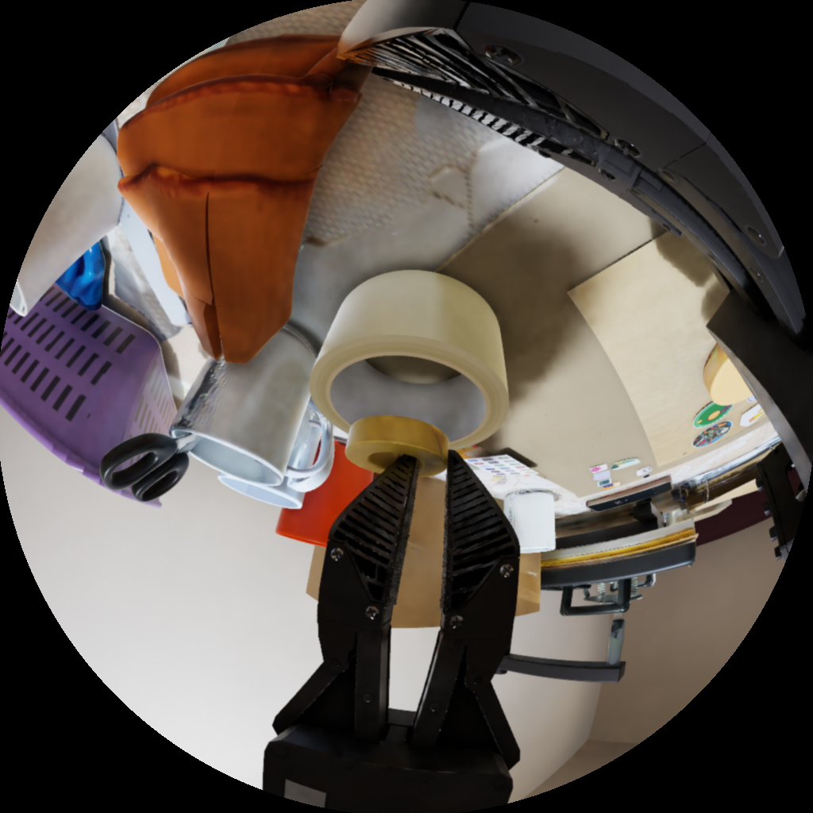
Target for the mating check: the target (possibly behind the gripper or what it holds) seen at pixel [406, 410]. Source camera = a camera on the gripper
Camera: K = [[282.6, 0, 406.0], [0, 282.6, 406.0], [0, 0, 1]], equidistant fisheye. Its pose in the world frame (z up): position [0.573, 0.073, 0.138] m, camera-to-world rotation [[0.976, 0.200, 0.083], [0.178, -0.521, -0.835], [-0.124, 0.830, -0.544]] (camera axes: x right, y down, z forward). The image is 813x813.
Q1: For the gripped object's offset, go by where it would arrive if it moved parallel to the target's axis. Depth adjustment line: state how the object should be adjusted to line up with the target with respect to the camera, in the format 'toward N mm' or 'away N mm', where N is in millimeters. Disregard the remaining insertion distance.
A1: toward 4.3 mm
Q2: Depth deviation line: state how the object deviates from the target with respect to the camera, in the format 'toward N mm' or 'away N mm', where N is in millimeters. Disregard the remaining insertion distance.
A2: away 4.3 mm
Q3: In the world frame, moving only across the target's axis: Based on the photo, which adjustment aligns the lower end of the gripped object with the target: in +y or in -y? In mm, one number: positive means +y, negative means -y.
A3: 4.5
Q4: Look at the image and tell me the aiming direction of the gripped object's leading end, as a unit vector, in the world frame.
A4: [-0.02, 0.05, -1.00]
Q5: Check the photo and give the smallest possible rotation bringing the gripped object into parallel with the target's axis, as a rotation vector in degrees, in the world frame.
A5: [-3, -1, 0]
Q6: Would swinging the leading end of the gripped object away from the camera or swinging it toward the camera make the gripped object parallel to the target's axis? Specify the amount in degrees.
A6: away, 3°
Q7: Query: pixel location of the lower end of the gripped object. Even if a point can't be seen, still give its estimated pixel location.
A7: [399, 438]
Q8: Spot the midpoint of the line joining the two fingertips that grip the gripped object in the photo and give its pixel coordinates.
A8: [433, 451]
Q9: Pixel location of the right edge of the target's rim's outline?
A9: [482, 421]
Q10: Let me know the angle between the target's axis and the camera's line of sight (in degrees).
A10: 58°
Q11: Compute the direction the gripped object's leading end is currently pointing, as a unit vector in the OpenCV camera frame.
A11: [0.12, -0.86, 0.50]
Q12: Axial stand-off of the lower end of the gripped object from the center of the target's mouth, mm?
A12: 13.6 mm
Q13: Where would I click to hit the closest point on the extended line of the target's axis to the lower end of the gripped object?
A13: [402, 435]
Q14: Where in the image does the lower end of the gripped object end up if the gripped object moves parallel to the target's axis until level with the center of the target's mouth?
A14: [402, 414]
